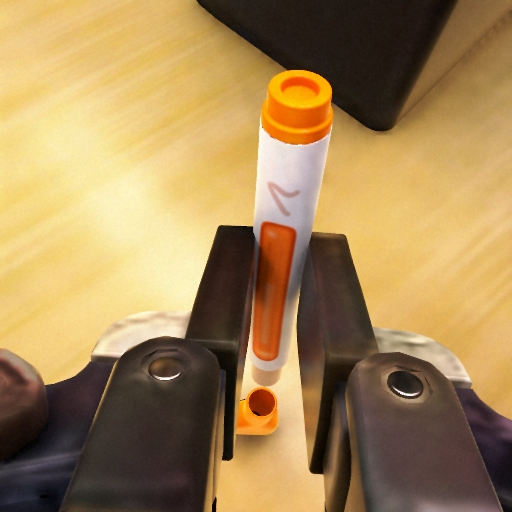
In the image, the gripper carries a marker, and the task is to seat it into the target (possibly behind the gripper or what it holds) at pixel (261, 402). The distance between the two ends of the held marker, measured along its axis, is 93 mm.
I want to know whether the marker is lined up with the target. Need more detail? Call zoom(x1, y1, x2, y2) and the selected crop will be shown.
zoom(160, 320, 300, 460)
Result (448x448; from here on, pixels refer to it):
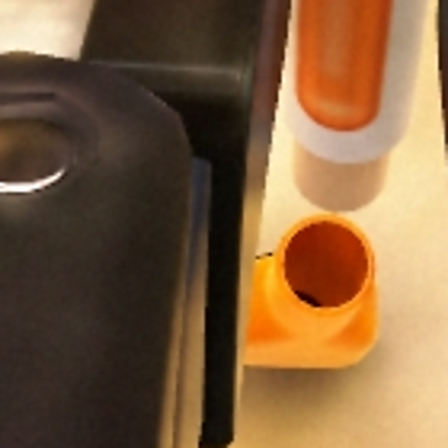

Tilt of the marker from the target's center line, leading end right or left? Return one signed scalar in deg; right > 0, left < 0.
3
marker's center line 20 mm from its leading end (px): (349, 93)
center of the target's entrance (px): (325, 264)
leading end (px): (334, 205)
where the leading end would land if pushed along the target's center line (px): (298, 276)

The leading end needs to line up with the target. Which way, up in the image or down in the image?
up

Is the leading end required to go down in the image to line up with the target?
no

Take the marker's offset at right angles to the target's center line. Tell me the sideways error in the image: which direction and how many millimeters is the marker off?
Left, 3 mm

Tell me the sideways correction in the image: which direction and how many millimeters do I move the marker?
Right, 3 mm
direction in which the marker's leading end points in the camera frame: [-0.04, 0.61, 0.79]
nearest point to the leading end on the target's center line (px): (367, 191)

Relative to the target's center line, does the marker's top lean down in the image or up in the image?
up

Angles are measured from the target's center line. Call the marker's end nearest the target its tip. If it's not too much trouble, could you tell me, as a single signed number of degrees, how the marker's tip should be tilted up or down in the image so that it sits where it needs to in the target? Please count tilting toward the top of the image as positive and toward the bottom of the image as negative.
+13°
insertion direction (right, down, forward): [-0.09, 0.42, 0.90]
